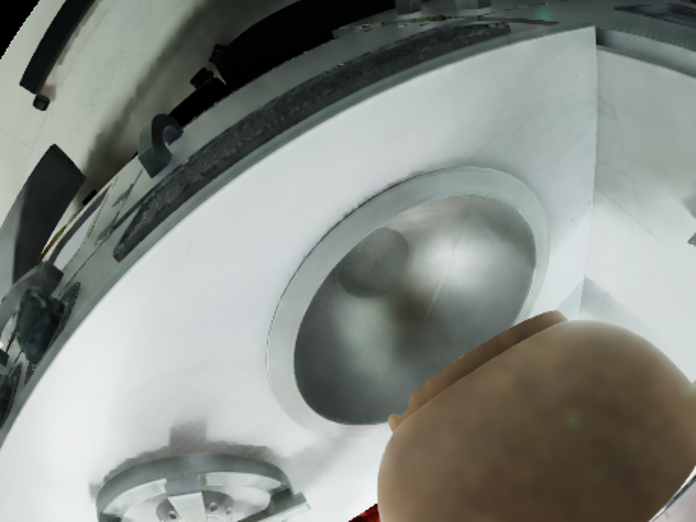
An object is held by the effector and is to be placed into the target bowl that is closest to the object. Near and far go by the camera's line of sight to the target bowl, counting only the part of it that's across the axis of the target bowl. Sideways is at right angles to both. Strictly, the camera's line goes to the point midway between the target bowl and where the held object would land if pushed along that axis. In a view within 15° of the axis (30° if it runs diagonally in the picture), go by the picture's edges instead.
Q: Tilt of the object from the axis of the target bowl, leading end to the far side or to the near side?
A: Near side
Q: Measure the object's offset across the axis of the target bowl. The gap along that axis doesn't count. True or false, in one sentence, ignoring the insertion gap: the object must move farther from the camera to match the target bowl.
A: True, it must move farther from the camera.
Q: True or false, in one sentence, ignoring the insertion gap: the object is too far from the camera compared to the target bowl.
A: False, it is not too far from the camera.
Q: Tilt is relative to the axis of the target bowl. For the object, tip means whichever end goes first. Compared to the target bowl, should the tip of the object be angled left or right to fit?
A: Left.
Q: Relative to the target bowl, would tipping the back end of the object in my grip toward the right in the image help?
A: Yes
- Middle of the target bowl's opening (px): (432, 331)
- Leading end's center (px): (477, 372)
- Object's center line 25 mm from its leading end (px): (514, 429)
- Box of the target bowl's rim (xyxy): [294, 196, 535, 424]
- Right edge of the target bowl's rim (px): (534, 240)
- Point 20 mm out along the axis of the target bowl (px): (455, 357)
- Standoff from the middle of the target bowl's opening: 45.4 mm
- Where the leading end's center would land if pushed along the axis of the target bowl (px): (413, 301)
